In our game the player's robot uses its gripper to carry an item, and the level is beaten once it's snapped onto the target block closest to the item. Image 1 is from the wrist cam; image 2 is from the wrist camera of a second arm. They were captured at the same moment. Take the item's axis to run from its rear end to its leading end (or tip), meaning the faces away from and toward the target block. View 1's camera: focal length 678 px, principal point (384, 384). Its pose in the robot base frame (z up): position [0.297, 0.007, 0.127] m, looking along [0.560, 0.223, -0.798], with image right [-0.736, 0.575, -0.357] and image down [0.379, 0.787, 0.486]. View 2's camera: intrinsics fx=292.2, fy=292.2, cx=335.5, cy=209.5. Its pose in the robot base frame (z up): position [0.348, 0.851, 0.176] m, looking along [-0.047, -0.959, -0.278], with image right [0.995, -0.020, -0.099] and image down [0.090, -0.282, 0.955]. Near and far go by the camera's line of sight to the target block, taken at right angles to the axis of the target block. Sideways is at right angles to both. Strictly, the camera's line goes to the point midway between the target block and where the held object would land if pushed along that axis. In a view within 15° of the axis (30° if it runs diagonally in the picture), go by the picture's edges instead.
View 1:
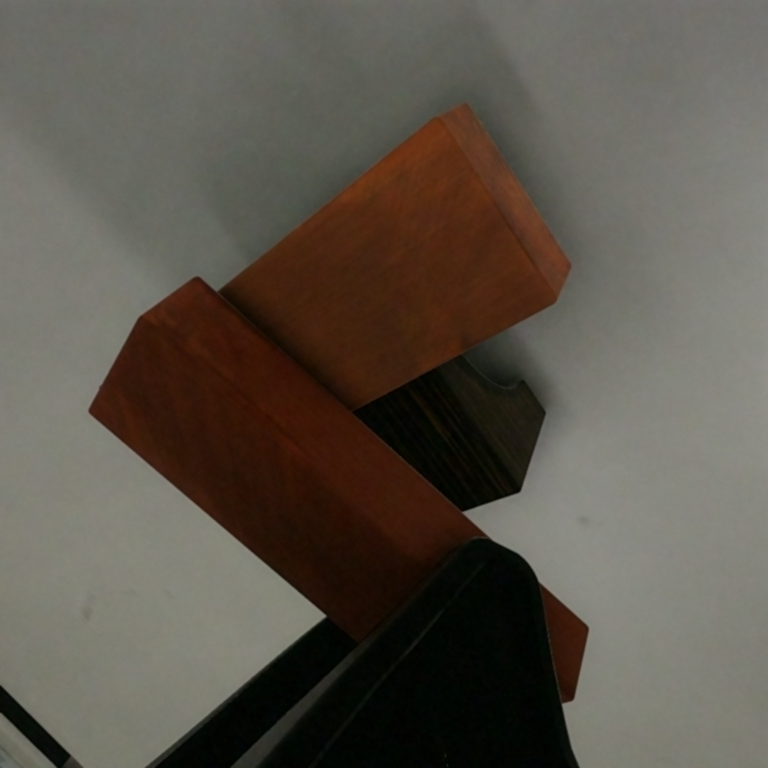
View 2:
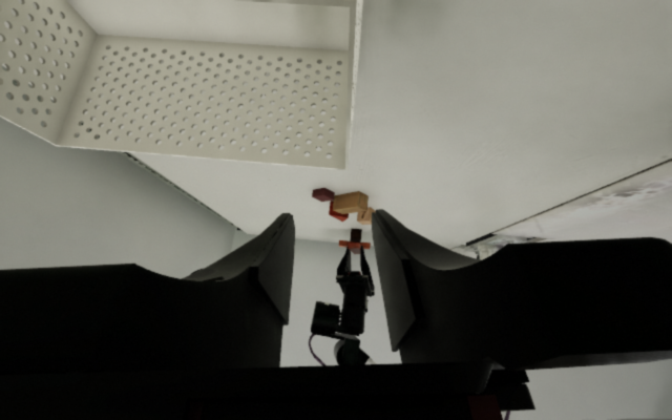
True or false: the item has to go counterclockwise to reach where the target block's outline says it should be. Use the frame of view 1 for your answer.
False.
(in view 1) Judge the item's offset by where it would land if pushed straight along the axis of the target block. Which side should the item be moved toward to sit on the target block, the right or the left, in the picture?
right
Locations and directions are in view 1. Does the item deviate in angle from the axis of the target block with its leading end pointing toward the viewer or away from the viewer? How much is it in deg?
toward, 6°
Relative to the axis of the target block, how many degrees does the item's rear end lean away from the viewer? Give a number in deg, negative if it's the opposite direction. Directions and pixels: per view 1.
6
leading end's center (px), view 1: (357, 491)
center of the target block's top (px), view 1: (412, 451)
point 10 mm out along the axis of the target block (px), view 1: (394, 481)
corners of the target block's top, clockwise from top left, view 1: (308, 410), (422, 350), (524, 494), (404, 535)
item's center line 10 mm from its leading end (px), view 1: (331, 531)
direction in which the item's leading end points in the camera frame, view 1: [0.40, -0.55, 0.73]
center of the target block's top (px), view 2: (355, 240)
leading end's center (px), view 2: (356, 246)
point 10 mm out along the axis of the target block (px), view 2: (355, 243)
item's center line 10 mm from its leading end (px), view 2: (356, 249)
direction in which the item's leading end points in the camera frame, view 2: [0.01, -0.95, 0.32]
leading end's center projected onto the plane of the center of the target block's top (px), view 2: (356, 240)
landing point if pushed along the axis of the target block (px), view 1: (387, 443)
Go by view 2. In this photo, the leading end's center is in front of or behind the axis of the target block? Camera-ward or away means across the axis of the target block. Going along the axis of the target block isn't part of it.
behind
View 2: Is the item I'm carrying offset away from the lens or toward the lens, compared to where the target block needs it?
It's offset away from the lens.
